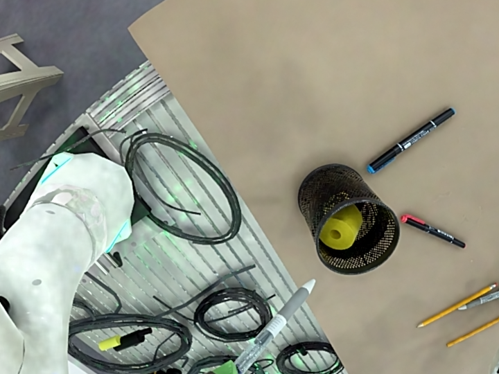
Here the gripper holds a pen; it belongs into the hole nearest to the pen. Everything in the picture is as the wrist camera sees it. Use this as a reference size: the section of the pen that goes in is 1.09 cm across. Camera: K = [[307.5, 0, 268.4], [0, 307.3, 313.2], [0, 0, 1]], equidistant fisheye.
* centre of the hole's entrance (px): [335, 234]
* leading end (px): [313, 280]
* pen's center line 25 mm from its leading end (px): [298, 298]
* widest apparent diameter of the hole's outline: 12 px
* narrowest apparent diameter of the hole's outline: 9 px
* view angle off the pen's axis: 51°
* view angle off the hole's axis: 42°
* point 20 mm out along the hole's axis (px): [328, 246]
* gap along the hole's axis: 68 mm
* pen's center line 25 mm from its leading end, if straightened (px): [302, 301]
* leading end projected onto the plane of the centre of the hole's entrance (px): [338, 234]
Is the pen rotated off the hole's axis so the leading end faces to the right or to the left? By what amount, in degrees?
9° right
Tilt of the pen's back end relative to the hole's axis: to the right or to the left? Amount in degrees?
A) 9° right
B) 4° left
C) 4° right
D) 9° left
D
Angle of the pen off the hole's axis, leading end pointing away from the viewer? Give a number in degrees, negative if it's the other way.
0
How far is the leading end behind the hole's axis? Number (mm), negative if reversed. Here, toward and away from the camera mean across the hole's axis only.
-3
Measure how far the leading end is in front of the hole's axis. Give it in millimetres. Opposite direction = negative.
3
